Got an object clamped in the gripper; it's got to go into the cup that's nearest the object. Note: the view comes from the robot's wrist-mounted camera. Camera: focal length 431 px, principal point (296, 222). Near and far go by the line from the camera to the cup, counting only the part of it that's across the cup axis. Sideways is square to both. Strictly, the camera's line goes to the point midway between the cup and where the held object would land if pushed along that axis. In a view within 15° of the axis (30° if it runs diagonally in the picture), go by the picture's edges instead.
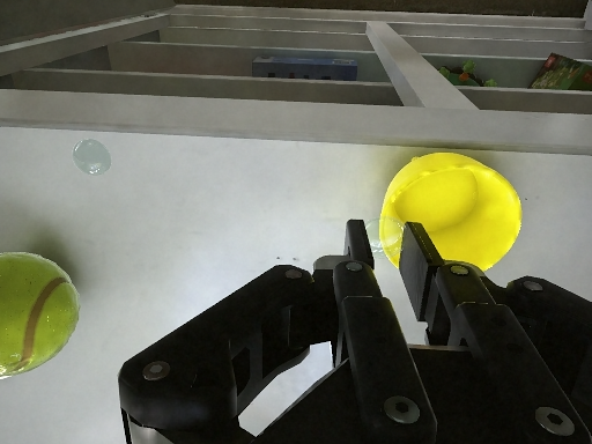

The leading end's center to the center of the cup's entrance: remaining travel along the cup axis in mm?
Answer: 14.8 mm
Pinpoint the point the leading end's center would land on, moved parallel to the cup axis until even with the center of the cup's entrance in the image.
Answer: (378, 215)
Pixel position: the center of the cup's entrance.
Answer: (449, 227)
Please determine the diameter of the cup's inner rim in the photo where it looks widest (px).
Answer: 135 px
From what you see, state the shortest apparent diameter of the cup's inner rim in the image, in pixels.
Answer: 107 px
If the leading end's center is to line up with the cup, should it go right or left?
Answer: Right
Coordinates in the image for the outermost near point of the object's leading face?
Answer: (374, 215)
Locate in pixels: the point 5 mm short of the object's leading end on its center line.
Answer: (383, 241)
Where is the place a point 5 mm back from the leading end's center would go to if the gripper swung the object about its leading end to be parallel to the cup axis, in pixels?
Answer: (382, 239)
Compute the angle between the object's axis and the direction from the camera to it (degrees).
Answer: 38.8°
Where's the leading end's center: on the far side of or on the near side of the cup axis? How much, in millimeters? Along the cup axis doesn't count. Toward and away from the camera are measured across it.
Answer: Near side, 15.9 mm
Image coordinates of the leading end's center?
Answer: (381, 233)
